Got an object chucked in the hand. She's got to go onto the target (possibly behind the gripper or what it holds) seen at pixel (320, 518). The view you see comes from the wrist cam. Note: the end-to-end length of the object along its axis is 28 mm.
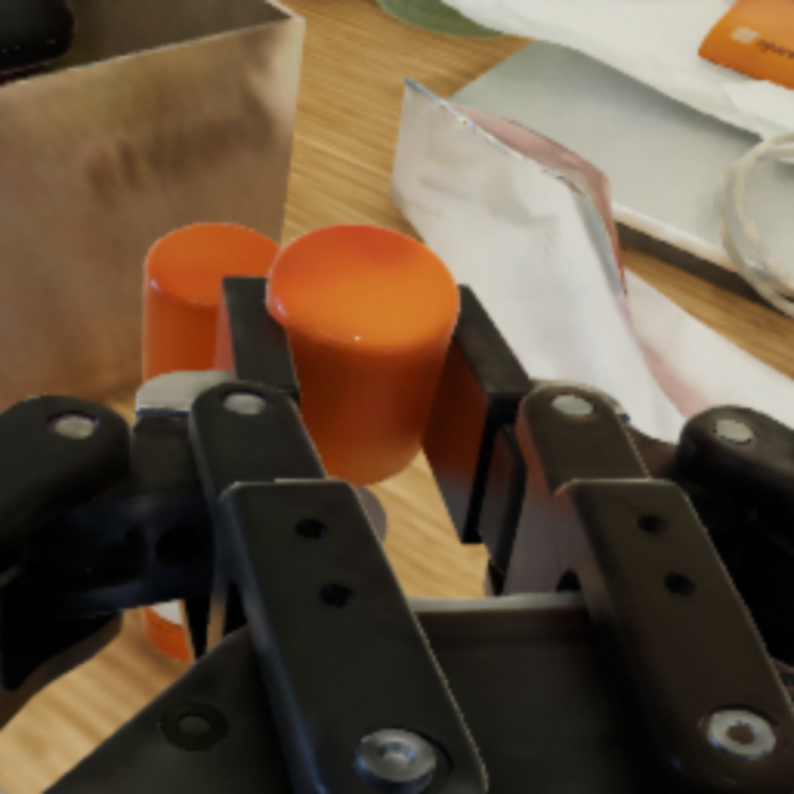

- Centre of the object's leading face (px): (337, 420)
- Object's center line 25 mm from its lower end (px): (364, 295)
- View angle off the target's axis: 42°
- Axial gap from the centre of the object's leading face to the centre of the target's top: 16.9 mm
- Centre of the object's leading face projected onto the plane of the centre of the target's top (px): (323, 496)
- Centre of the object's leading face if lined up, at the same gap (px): (335, 441)

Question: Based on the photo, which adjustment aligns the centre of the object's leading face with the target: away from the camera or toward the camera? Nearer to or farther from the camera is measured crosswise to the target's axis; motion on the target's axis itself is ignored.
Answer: Toward

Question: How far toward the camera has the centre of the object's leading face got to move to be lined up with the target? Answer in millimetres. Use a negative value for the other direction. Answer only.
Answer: 4.7

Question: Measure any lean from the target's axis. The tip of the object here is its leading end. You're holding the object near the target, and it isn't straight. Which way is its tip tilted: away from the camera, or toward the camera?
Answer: away

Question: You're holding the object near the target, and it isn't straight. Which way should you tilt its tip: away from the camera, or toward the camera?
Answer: toward
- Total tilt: 5°
